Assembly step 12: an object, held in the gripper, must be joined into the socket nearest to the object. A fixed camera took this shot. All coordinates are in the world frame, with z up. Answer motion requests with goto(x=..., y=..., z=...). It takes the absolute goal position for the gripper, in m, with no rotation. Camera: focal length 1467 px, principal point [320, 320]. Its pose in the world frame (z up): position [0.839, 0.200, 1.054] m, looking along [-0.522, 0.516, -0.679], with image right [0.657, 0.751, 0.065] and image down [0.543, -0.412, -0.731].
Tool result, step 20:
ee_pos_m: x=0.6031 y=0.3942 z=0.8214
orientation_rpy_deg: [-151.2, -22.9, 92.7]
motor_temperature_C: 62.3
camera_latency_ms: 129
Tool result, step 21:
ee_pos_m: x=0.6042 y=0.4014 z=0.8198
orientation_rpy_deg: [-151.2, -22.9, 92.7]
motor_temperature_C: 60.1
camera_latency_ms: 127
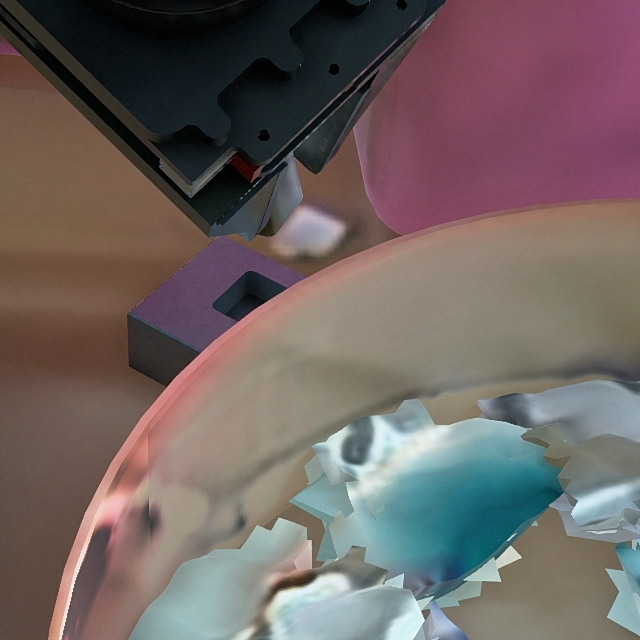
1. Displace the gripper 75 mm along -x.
goto(x=0.5292, y=0.4014, z=0.8198)
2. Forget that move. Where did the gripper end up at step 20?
x=0.6031 y=0.3942 z=0.8214
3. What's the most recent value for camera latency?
127 ms
